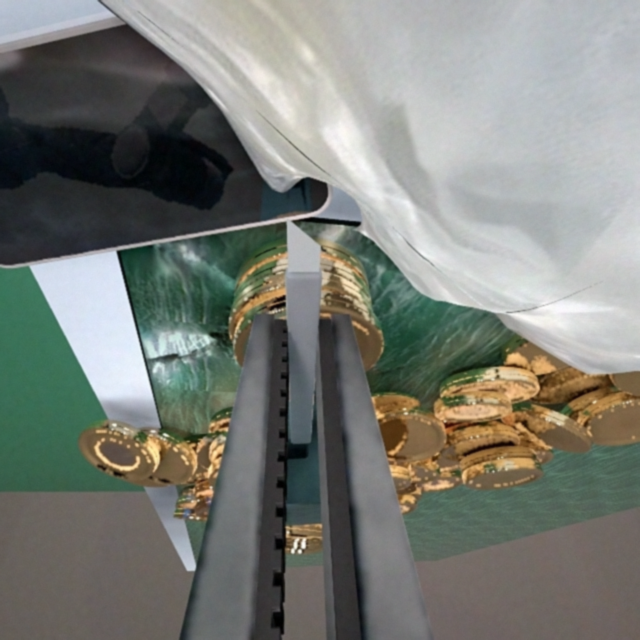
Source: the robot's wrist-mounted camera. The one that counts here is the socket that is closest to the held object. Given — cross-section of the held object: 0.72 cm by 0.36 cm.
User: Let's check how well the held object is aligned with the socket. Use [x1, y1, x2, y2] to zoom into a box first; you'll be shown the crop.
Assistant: [230, 400, 330, 500]
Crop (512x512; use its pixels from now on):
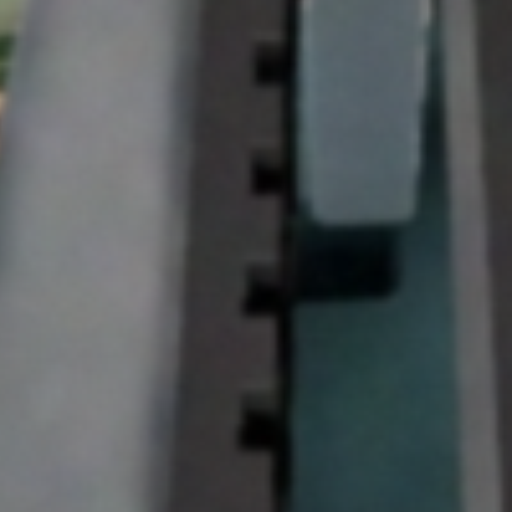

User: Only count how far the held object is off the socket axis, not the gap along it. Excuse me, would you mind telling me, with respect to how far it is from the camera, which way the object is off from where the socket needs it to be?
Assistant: Too far from the camera

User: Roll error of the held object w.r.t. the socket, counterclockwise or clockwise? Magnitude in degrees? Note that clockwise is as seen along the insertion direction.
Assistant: 1° clockwise

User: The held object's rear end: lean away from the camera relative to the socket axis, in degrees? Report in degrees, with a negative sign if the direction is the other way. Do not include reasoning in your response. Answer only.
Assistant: 2

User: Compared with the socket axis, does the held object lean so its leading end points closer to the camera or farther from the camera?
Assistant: Closer
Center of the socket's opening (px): x=326, y=249
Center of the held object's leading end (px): x=363, y=203
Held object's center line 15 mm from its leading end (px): x=364, y=112
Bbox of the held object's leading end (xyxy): [312, 177, 414, 229]
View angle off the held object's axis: 22°
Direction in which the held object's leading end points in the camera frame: [-0.05, 0.64, 0.77]
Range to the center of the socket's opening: 14.6 cm
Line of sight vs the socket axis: 19°
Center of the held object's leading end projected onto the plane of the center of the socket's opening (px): x=362, y=221
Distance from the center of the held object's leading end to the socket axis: 3.3 mm
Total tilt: 2°
